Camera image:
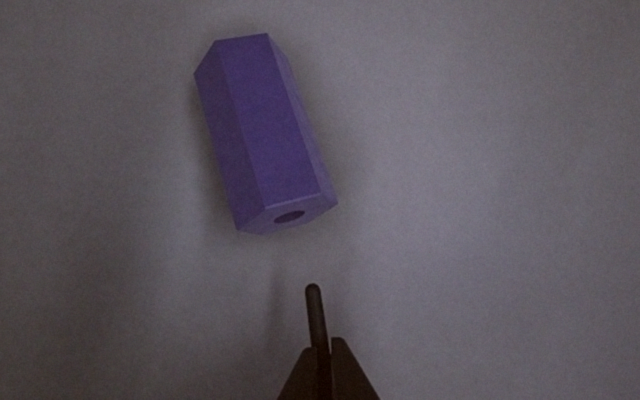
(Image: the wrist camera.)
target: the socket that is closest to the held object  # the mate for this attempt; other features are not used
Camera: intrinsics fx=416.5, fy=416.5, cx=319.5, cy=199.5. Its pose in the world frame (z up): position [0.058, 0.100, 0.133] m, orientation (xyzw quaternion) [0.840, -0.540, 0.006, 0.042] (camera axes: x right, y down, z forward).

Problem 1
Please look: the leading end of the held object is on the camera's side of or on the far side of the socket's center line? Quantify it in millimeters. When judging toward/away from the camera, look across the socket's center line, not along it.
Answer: Far side, 7.6 mm
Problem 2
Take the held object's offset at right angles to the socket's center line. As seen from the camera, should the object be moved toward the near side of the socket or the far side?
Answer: near
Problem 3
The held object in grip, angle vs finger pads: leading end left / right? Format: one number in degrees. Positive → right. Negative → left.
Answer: -6
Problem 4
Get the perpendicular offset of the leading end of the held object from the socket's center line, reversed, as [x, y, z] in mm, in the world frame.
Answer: [2.0, 1.7, 7.1]
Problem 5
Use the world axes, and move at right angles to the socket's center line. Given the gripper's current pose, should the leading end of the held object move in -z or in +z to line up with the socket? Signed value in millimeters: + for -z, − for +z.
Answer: -7.1
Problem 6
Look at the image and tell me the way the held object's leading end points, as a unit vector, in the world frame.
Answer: [0.85, 0.53, 0.02]
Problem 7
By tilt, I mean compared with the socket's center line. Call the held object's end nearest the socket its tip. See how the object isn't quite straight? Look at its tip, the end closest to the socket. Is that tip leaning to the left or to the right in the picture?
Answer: Right
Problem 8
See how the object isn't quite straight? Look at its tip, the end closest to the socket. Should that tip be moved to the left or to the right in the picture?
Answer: Left
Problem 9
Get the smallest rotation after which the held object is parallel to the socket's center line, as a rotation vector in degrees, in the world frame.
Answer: [-12, 18, 10]
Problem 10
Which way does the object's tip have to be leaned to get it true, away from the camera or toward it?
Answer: Away
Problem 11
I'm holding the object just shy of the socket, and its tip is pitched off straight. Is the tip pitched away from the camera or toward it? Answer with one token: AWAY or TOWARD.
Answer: TOWARD
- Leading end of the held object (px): (311, 283)
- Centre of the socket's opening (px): (289, 217)
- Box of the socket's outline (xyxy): [273, 210, 305, 223]
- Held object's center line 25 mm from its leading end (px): (324, 375)
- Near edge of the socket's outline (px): (288, 212)
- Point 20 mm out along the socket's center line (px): (313, 294)
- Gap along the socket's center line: 16.7 mm
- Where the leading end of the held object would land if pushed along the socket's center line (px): (292, 223)
